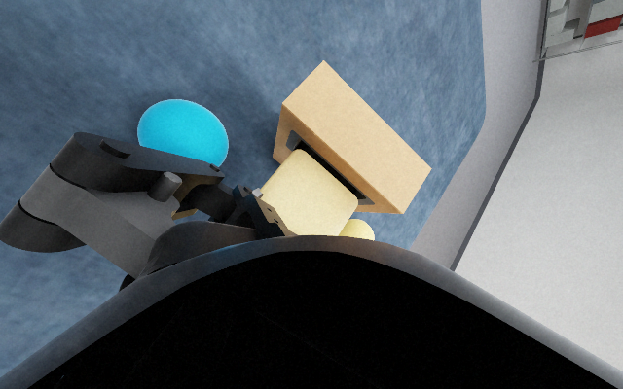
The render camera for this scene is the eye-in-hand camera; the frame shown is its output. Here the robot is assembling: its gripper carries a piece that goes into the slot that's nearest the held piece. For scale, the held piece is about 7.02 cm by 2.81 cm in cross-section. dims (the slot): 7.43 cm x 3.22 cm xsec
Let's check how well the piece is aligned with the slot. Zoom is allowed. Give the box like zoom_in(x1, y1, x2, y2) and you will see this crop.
zoom_in(240, 110, 380, 250)
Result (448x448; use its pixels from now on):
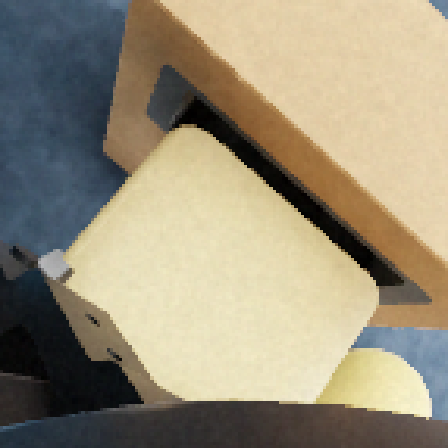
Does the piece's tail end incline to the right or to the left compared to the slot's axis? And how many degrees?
1° right
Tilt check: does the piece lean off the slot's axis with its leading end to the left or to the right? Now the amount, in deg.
1° left
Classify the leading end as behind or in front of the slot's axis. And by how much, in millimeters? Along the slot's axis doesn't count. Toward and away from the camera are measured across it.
Unclear from this view: somewhere between 3.0 mm in front and 8.0 mm behind. A closer look or another angle would help.
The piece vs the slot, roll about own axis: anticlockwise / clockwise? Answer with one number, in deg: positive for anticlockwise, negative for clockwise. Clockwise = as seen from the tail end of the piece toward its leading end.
-2
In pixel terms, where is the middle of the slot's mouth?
x=280, y=202
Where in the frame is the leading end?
x=274, y=213
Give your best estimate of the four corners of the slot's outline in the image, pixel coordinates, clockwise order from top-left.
x=187, y=88, x=408, y=284, x=351, y=289, x=166, y=129
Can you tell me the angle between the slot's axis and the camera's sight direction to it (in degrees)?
69
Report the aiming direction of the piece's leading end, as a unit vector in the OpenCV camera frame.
[0.59, -0.77, 0.24]
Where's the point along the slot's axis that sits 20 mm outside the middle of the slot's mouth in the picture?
x=236, y=257
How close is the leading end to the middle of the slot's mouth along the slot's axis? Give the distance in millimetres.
3.5 mm
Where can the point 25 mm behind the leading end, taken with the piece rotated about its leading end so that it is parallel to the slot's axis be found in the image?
x=218, y=283
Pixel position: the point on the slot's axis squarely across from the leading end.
x=272, y=211
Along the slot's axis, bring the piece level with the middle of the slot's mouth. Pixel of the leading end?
x=281, y=203
